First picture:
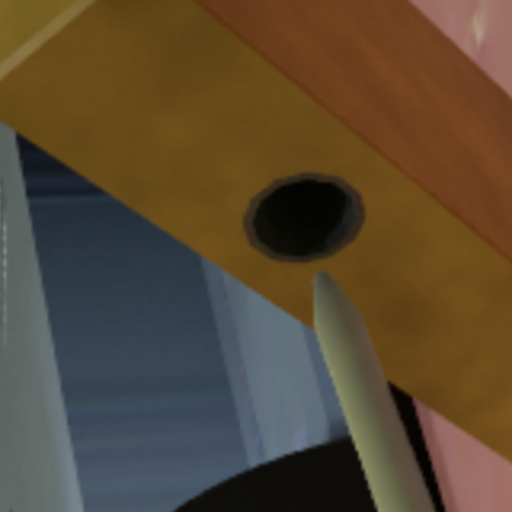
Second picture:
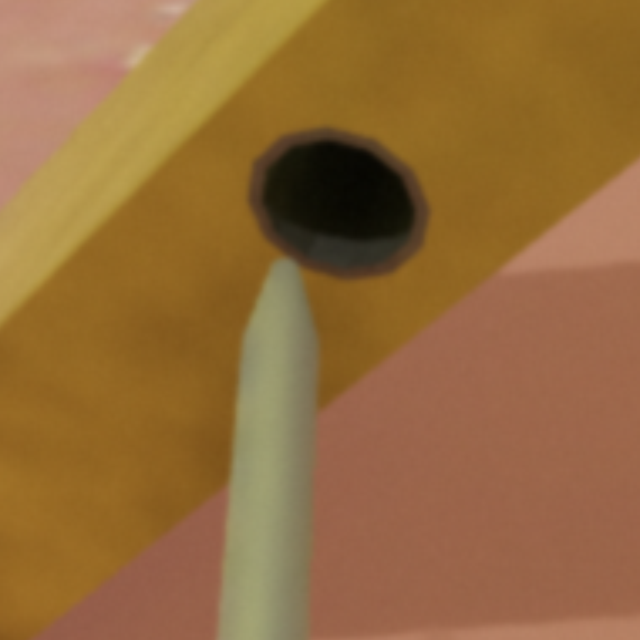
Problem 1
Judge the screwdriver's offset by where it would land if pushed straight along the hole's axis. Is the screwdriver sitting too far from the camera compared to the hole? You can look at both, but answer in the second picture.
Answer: Yes
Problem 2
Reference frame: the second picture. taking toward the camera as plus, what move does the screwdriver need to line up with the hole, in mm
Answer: +1 mm
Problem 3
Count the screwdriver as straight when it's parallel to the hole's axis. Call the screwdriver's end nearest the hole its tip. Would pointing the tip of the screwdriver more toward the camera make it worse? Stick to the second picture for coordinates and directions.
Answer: No
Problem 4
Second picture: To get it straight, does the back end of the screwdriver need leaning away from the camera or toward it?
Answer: Away from the camera
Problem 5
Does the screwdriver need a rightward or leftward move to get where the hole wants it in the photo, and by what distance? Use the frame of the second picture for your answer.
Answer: Rightward, 1 mm
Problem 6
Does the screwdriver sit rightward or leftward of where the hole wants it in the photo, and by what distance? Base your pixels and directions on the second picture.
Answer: Leftward, 1 mm
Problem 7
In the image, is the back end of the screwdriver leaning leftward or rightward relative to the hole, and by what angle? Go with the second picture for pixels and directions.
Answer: Rightward, 11.5°
